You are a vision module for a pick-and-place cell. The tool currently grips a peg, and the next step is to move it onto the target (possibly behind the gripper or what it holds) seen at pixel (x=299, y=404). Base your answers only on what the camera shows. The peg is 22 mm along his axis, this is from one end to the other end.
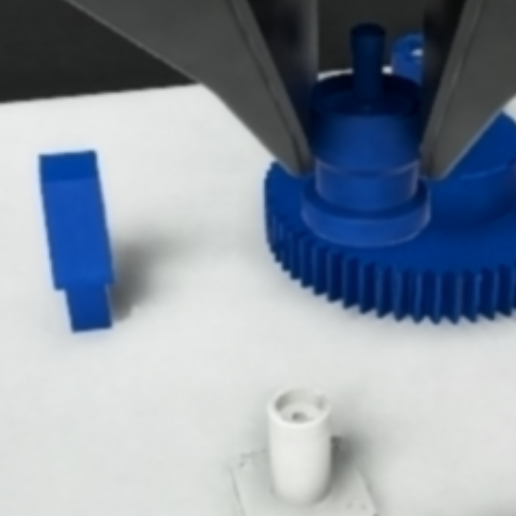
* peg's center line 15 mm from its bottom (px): [367, 90]
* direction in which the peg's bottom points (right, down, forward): [-0.03, 0.82, 0.57]
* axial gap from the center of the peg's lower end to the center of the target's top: 32.2 mm
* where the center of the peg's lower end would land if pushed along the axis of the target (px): [362, 432]
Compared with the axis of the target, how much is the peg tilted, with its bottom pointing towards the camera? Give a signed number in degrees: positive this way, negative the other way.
2
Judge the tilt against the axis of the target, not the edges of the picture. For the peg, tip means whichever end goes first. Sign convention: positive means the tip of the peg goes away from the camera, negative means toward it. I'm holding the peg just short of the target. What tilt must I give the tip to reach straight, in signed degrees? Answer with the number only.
2
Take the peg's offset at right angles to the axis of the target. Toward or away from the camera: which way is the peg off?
Toward the camera
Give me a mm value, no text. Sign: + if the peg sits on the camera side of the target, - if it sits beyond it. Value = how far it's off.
5.7
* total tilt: 2°
